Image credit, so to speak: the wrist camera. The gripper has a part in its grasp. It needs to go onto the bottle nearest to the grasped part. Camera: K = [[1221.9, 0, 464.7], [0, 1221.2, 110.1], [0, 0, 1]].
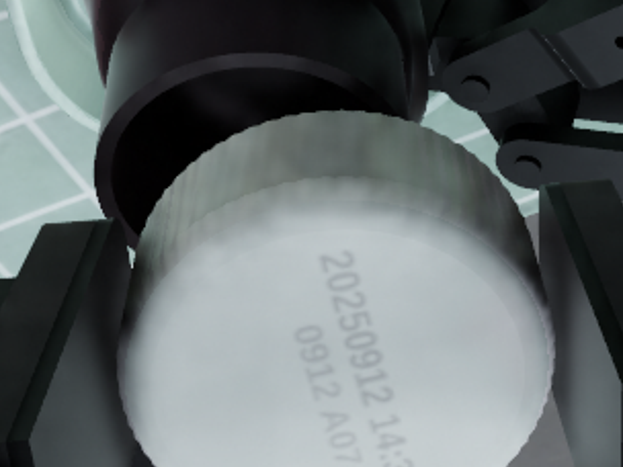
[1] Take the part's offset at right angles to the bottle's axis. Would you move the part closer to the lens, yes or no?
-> Yes
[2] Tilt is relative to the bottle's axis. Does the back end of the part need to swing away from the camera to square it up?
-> Yes
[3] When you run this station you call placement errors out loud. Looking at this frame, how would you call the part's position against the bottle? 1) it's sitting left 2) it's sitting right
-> 2
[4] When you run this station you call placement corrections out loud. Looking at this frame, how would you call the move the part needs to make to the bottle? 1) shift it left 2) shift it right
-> 1
